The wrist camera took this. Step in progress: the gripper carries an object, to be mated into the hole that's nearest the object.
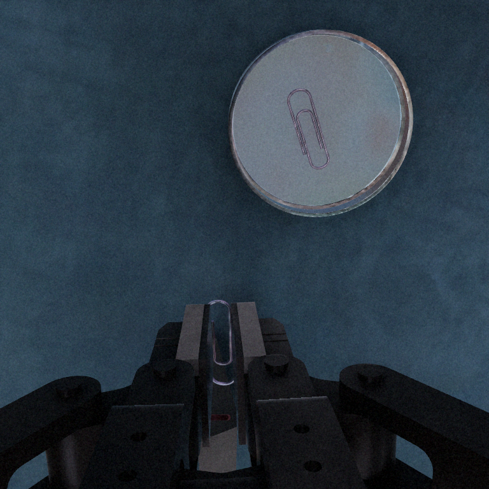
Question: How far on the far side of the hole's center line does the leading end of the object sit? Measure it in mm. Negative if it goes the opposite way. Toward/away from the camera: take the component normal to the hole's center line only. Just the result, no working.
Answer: 1
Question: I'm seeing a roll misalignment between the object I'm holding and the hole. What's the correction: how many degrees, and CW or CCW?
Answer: 7° CCW
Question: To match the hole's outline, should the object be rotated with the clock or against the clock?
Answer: against
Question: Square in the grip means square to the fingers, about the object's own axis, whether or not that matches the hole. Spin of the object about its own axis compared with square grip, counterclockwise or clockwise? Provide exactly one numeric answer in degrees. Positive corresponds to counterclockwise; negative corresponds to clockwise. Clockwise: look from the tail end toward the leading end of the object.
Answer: -7
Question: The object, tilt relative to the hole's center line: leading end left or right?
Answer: right
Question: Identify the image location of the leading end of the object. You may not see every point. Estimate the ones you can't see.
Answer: (223, 385)
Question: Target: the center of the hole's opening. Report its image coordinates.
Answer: (212, 417)
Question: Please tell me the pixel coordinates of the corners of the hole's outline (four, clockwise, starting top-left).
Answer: (196, 414), (228, 414), (228, 420), (195, 420)
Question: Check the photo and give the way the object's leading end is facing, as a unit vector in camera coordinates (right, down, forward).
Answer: [0.02, 0.93, 0.37]
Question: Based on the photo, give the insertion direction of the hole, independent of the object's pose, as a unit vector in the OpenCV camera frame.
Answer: [-0.03, 0.93, 0.36]
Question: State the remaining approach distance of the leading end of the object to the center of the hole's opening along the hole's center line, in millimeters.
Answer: 11 mm
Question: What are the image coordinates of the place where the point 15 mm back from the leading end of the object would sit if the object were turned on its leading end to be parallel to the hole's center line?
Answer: (224, 341)
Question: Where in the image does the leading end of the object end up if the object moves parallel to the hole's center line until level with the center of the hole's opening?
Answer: (223, 415)
